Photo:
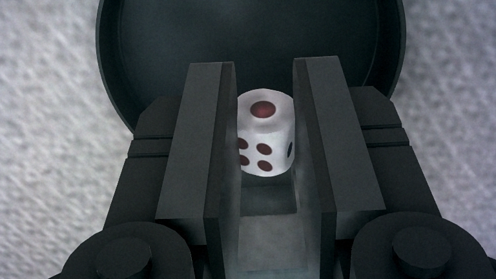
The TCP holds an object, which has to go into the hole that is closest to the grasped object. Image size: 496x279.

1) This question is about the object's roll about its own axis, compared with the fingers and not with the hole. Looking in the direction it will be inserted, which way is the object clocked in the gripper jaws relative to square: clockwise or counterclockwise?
Clockwise
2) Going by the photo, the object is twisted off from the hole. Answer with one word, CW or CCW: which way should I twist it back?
CCW
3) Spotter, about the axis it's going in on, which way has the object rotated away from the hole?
Clockwise
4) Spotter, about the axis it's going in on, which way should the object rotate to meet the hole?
Counterclockwise
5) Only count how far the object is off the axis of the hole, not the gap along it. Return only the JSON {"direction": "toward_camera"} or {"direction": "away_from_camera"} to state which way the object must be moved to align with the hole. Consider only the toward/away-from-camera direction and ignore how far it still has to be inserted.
{"direction": "away_from_camera"}
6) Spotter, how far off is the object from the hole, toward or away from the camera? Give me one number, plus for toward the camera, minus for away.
+6.9 mm
